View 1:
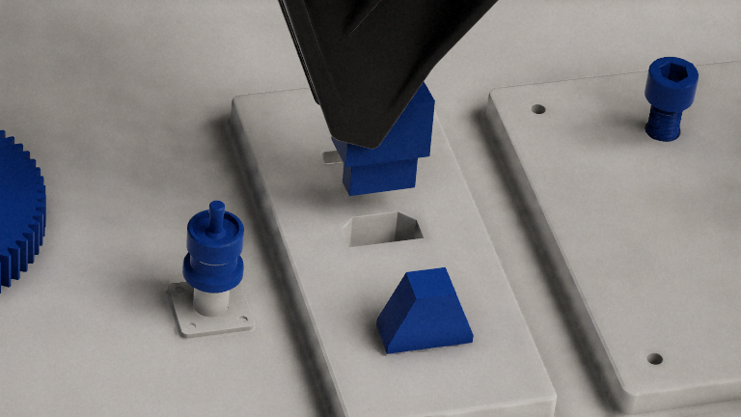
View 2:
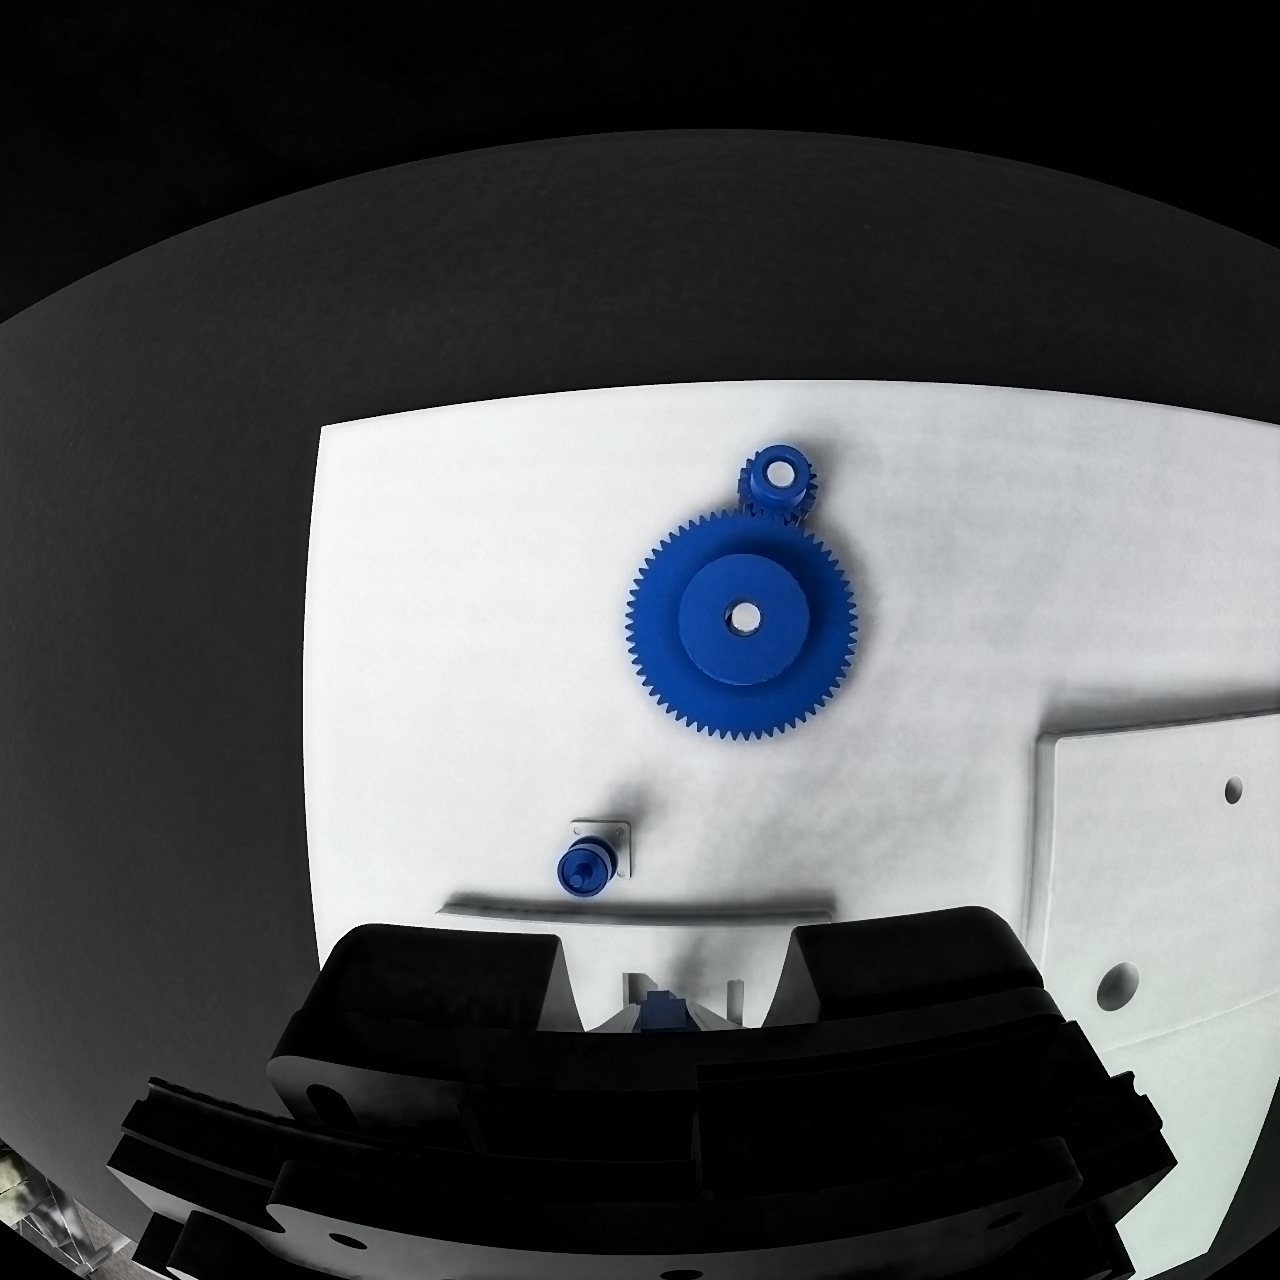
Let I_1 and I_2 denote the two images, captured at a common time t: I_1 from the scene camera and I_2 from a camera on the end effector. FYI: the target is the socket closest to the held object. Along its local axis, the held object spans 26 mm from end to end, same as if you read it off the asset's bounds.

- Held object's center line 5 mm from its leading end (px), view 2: (663, 1024)
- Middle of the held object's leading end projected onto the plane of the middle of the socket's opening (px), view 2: (665, 1003)
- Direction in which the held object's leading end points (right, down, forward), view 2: [0.01, 0.08, 1.00]
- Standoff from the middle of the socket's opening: 8.4 mm

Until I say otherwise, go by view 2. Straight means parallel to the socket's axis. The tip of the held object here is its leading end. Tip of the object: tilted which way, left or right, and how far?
6° to the left

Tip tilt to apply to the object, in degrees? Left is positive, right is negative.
-6°
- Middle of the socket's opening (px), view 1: (380, 228)
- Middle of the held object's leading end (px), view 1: (377, 182)
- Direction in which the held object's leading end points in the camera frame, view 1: [-0.07, 0.80, 0.59]
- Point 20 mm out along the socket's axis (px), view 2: (631, 1033)
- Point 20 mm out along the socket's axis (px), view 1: (387, 165)
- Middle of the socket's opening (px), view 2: (640, 1001)
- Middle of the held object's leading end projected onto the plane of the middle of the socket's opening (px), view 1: (374, 208)
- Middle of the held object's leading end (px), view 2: (663, 1016)

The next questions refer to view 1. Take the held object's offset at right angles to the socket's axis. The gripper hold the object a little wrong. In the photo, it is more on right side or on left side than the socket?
Left side

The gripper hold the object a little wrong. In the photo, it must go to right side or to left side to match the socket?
Right side
